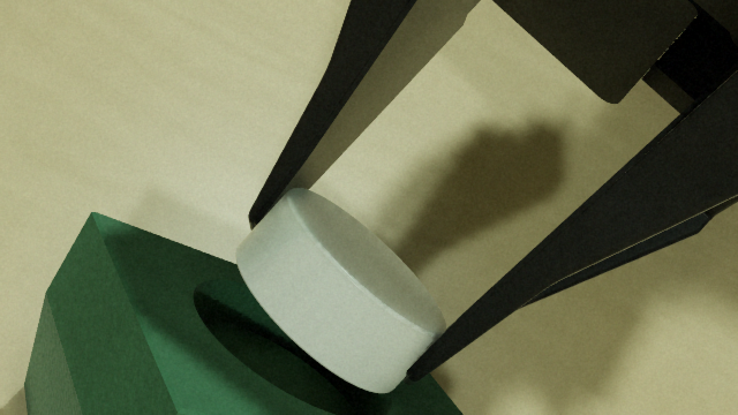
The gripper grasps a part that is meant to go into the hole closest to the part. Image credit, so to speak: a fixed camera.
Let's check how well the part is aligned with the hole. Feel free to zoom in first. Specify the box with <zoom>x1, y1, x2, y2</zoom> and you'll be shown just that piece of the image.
<zoom>110, 55, 470, 415</zoom>
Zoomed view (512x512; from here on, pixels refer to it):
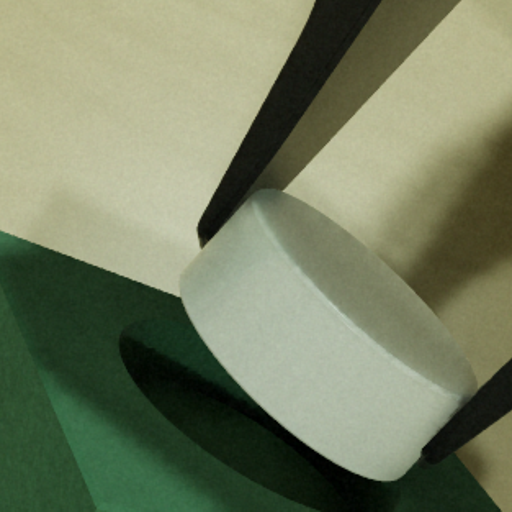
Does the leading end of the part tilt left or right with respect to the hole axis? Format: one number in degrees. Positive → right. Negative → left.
-10
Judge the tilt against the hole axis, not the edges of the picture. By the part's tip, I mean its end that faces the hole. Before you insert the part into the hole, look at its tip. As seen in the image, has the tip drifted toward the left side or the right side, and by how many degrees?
The left side, 10 degrees
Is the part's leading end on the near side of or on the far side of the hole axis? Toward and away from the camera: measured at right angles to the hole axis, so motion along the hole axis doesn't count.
Far side
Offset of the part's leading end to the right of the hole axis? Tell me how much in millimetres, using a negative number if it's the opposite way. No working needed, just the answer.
0.5
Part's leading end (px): (294, 370)
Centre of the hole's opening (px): (262, 413)
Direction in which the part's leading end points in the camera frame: [-0.66, 0.73, 0.18]
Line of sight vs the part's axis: 73°
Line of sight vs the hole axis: 70°
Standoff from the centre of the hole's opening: 5.0 mm
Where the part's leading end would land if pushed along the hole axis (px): (277, 397)
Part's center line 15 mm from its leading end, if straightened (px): (346, 287)
